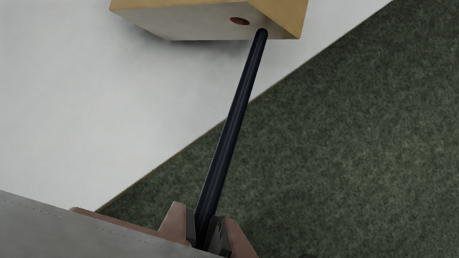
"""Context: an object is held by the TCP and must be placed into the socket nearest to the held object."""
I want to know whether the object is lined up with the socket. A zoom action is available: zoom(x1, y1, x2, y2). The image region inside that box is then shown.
zoom(210, 0, 320, 110)
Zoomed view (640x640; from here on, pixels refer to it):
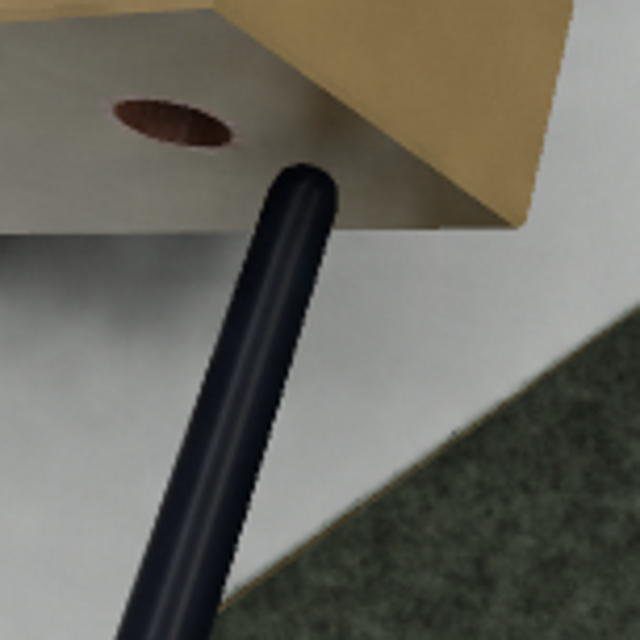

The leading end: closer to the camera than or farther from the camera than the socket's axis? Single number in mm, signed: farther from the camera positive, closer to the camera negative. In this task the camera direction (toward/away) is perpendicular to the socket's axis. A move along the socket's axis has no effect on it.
0

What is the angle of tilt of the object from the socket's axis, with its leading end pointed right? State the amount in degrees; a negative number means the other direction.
5

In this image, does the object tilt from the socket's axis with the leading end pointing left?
no
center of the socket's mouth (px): (173, 123)
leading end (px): (313, 167)
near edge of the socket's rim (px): (176, 103)
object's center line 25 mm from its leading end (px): (187, 562)
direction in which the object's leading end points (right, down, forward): [0.30, -0.95, 0.09]
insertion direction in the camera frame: [0.22, -0.97, 0.12]
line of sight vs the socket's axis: 72°
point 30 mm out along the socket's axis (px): (60, 605)
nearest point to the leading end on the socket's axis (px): (170, 136)
